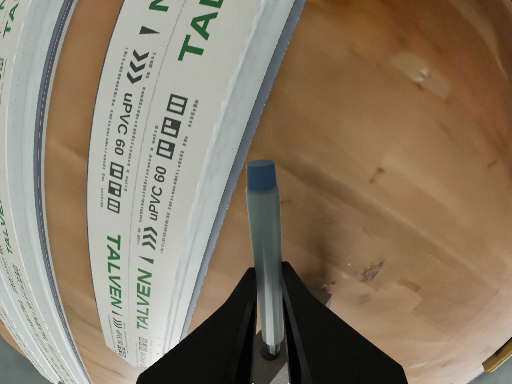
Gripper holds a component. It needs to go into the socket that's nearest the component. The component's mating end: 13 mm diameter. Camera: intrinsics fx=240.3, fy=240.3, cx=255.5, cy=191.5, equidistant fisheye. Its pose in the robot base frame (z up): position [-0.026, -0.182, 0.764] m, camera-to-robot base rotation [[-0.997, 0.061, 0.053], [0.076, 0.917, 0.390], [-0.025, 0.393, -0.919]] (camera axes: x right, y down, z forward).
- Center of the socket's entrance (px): [270, 352]
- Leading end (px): [274, 354]
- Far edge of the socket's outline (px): [270, 344]
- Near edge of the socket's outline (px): [271, 360]
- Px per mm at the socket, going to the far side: 1.1
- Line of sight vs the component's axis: 29°
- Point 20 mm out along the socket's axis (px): [269, 338]
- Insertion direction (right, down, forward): [0.08, 0.92, 0.39]
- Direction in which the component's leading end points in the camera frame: [0.08, 0.93, 0.37]
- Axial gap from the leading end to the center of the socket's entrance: 4.7 mm
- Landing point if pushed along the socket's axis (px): [274, 357]
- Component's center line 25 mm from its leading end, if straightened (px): [273, 336]
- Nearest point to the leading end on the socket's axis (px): [270, 349]

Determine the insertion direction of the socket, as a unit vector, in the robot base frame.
[0.00, 1.00, 0.00]

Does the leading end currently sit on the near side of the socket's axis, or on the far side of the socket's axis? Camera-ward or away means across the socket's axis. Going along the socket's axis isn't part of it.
Near side

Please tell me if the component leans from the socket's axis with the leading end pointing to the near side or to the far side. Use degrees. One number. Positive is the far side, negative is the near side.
-1

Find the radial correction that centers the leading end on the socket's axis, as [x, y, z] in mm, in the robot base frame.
[2.6, 0.0, -4.6]

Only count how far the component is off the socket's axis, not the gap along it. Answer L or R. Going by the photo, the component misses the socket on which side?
R

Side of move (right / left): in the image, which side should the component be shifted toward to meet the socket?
Left

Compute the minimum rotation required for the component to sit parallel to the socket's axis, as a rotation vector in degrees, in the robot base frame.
[-1, 0, 0]

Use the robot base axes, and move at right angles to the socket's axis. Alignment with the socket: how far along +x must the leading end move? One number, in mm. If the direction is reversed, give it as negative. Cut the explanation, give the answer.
2.6
